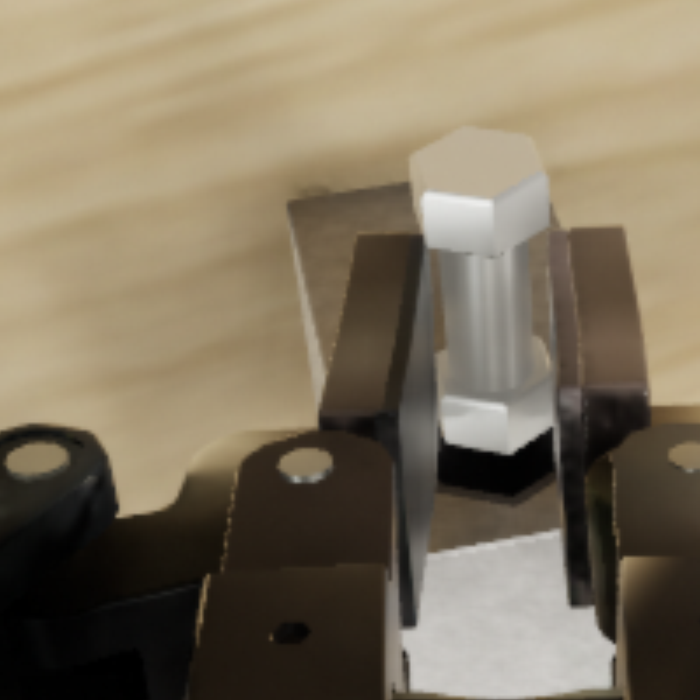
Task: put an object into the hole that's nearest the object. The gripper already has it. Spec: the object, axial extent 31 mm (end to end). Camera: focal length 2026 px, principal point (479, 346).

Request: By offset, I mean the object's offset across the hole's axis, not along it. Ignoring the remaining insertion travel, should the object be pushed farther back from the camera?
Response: Yes.

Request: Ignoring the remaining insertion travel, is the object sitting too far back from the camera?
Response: No.

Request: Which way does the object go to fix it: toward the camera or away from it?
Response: Away from the camera, 6.7 mm.
